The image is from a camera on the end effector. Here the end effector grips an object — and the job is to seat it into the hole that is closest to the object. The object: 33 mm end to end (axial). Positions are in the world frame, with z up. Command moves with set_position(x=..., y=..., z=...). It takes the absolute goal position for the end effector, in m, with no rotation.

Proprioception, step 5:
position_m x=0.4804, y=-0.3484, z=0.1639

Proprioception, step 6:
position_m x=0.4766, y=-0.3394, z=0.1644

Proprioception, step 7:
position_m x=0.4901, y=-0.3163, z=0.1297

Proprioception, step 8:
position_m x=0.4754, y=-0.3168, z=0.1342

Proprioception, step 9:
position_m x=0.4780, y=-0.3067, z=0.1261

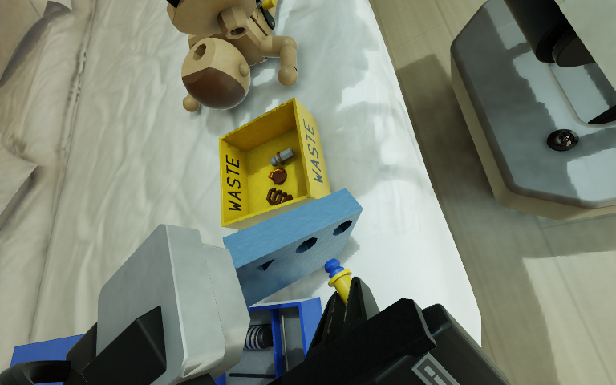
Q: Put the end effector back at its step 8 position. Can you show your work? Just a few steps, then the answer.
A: Now at x=0.4780, y=-0.3067, z=0.1261
Move by x=-0.0026, y=-0.0101, z=0.0081
x: 0.4780 - 0.0026 = 0.4754
y: -0.3067 - 0.0101 = -0.3168
z: 0.1261 + 0.0081 = 0.1342
Answer: set_position(x=0.4754, y=-0.3168, z=0.1342)
